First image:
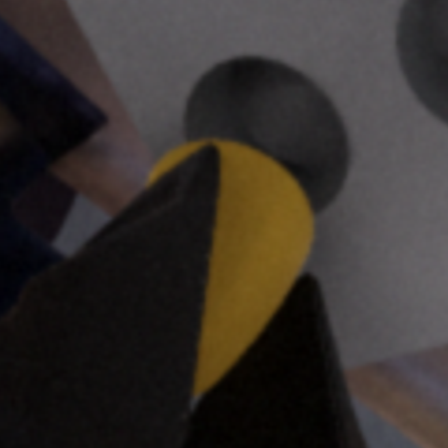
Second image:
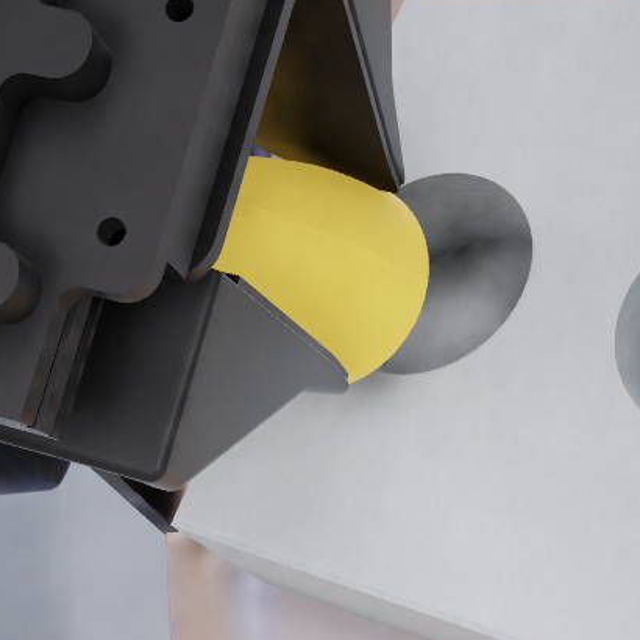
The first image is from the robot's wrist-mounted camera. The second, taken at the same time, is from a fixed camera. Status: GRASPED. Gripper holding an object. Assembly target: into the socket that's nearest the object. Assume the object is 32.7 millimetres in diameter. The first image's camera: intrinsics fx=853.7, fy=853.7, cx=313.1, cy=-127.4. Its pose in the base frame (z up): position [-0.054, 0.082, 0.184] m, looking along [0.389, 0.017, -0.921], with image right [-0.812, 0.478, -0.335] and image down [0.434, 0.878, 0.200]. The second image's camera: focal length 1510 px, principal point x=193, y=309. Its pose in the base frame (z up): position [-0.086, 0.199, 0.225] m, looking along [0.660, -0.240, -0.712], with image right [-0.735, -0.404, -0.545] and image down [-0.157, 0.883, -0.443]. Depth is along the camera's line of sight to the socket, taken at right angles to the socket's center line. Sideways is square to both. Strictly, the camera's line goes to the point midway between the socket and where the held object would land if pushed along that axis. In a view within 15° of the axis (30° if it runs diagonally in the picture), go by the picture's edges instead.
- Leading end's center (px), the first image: x=229, y=212
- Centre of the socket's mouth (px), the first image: x=264, y=140
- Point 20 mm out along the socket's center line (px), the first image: x=218, y=198
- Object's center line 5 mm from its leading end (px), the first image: x=220, y=230
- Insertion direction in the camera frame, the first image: [0.33, -0.20, 0.92]
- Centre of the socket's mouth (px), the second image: x=425, y=271
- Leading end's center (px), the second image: x=331, y=285
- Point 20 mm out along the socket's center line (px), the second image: x=363, y=205
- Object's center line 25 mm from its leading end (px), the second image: x=242, y=231
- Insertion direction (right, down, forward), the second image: [0.54, 0.44, 0.71]
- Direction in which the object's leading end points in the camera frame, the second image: [0.56, 0.28, 0.78]
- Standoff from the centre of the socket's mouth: 7 mm
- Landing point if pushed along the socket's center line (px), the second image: x=354, y=307
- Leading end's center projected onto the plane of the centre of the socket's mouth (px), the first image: x=245, y=190
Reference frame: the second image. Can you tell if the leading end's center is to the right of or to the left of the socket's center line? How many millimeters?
Left, 11 mm
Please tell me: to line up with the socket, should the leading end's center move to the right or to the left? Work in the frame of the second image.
Right
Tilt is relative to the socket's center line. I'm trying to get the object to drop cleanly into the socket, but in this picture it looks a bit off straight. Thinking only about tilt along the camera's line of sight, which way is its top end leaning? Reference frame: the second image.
Toward the camera
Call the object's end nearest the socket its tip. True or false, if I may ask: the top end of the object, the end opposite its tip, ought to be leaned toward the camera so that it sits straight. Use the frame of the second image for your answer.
False
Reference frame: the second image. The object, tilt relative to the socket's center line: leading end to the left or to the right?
Right
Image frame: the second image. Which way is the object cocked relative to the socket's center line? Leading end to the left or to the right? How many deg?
Right, 7°
